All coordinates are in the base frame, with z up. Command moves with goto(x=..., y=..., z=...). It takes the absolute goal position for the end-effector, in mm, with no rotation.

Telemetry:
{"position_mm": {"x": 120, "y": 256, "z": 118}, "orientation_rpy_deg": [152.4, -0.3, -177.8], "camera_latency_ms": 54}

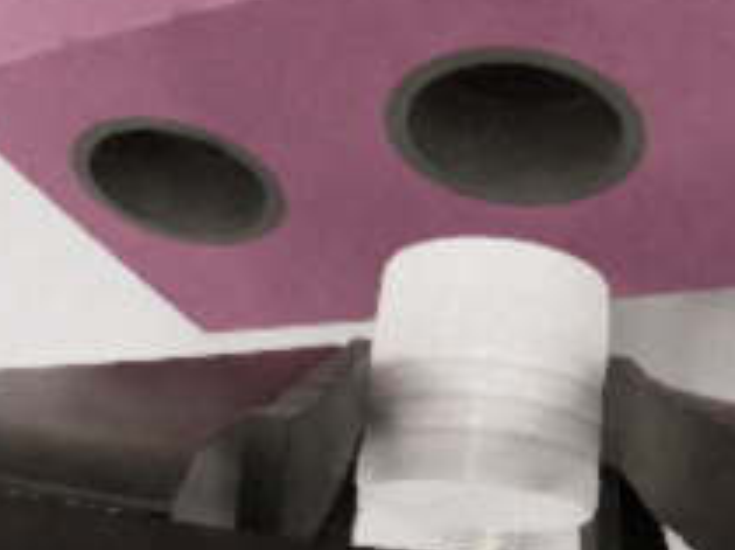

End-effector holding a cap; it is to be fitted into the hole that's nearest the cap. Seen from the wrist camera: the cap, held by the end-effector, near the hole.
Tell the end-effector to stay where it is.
goto(x=120, y=256, z=118)
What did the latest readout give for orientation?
[152.4, -0.3, -177.8]
